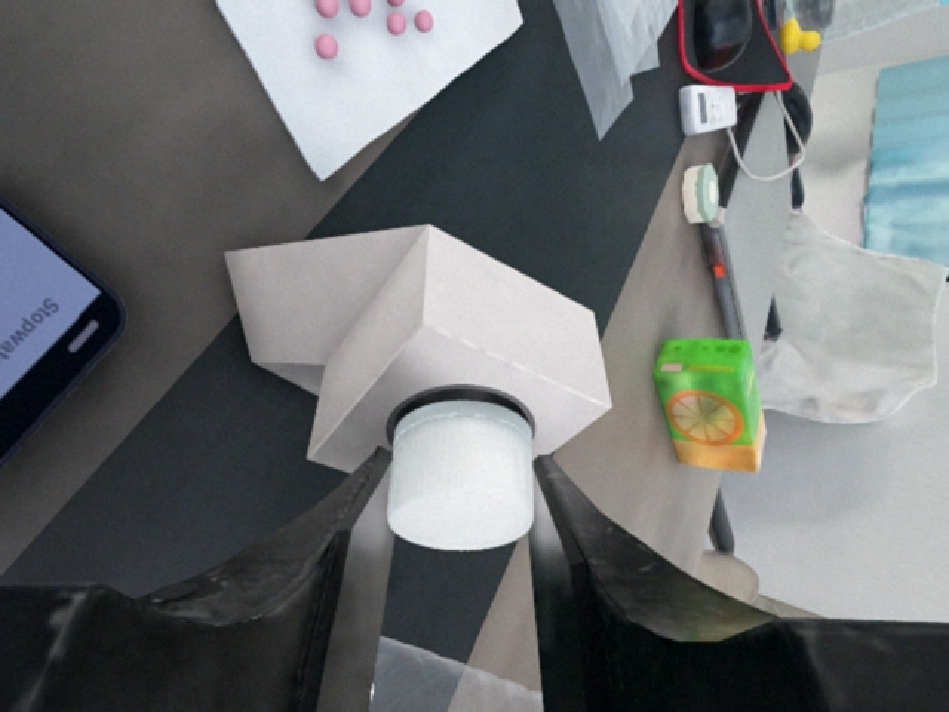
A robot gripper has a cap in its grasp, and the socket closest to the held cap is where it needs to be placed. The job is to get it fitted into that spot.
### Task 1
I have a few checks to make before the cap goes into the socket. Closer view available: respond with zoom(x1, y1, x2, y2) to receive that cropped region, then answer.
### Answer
zoom(320, 330, 560, 570)
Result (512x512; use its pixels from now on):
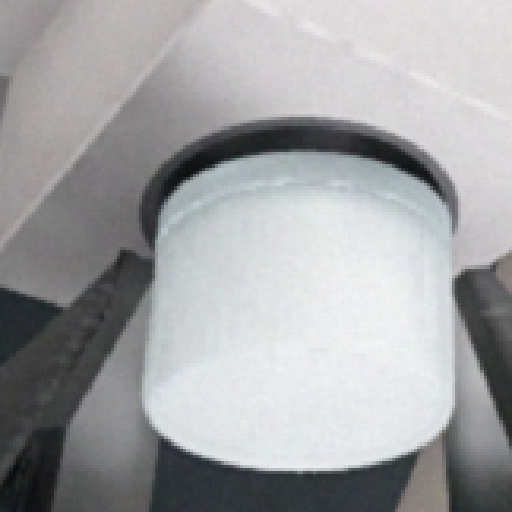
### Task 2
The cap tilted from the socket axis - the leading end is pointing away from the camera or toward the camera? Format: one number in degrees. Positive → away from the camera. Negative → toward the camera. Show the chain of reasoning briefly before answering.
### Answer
If it were straight, the cap would be seen about 55° from end-on
It's seen about 60° from end-on
Its back end leans 60 - 55 = 5° away from the camera, so its leading end points toward the camera
=> -5
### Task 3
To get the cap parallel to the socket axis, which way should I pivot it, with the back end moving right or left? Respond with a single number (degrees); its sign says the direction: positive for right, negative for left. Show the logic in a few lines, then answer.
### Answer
Leading end at [304, 233]
20 mm back along its center line: [299, 409]
If it were straight, that would be at [303, 401]
The difference has a component of 4.3 px left
At about 10.14 px/mm, that's 4.3 / 10.14 = 0.4 mm
Its back end leans asin(0.4 / 20) = 1° that way, so its leading end points right
=> 1
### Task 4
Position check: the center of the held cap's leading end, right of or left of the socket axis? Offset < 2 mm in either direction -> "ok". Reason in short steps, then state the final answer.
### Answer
Leading end at [304, 233], socket at [299, 220]
Gap along the axis ≈ 3.1 mm
Pushed straight in, it lands at [304, 210]
Its miss has a component of 5.3 px right
Scale that way ≈ 9.07 px/mm
Offset = 5.3 / 9.07 = 0.6 mm
=> ok
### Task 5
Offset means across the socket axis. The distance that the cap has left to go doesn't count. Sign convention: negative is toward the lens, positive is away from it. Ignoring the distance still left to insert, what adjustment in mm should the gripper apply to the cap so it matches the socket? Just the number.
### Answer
1.8
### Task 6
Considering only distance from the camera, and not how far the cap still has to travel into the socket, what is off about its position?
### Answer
It is too close to the camera
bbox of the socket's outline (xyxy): [152, 126, 445, 300]
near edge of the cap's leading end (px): [305, 150]
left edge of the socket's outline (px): [149, 219]
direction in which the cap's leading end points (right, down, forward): [0.01, -0.79, 0.61]
